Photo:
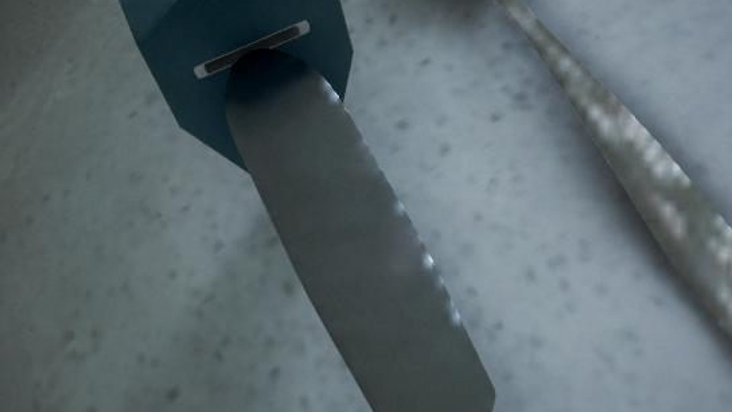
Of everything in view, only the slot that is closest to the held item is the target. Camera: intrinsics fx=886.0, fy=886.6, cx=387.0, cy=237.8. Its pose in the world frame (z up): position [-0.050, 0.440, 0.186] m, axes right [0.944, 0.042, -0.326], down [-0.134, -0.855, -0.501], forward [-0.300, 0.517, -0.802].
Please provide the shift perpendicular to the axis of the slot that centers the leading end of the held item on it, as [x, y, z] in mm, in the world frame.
[0.2, 0.1, -0.2]
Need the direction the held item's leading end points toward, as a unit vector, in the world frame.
[-0.44, 0.89, 0.07]
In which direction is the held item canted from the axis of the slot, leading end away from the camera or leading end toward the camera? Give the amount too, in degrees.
Toward, 4°
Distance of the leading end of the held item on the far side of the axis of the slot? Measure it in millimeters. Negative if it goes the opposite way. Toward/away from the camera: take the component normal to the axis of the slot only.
0
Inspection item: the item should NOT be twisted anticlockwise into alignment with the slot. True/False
False
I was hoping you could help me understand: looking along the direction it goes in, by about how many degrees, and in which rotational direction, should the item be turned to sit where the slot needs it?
7° counterclockwise
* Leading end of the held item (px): (252, 51)
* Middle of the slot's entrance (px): (252, 49)
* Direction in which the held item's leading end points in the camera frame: [-0.41, -0.74, 0.54]
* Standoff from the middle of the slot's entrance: 1 mm
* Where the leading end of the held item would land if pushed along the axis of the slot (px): (251, 49)
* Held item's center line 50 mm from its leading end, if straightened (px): (336, 209)
